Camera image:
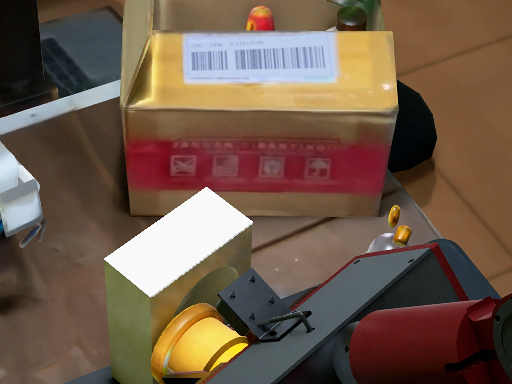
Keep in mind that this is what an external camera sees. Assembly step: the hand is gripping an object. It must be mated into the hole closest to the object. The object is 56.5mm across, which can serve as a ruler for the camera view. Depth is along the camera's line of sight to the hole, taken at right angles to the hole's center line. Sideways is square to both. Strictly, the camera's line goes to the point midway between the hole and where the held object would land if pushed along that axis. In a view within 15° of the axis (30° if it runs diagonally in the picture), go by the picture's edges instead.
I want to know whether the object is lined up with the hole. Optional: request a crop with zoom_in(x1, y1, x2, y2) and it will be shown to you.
zoom_in(90, 184, 290, 384)
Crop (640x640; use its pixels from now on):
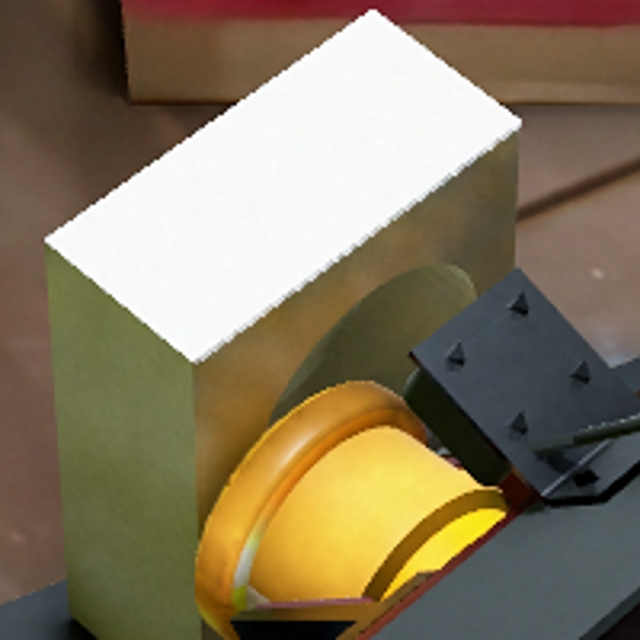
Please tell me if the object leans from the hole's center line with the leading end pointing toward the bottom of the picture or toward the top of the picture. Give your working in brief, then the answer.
Leading end at (293, 503)
20 mm back along its center line: (368, 558)
If it were straight, that would be at (366, 564)
The difference has a component of 5.9 px toward the top of the picture
At about 5.32 px/mm, that's 5.9 / 5.32 = 1.1 mm
Its back end leans asin(1.1 / 20) = 3° that way, so its leading end points toward the bottom of the picture
Final answer: Down
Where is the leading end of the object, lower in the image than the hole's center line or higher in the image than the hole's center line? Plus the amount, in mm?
25.4 mm lower
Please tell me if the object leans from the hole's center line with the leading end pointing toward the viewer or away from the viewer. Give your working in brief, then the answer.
If it were straight, the object would be seen about 64° from end-on
It's seen about 61° from end-on
Its back end leans 64 - 61 = 3° toward the viewer, so its leading end points away from the viewer
Final answer: Away
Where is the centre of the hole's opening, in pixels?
(368, 392)
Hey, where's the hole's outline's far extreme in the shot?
(418, 436)
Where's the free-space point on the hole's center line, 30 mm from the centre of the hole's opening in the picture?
(479, 481)
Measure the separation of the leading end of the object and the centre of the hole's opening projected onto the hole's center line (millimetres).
1.8
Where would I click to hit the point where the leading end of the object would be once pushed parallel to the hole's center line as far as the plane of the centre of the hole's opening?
(287, 498)
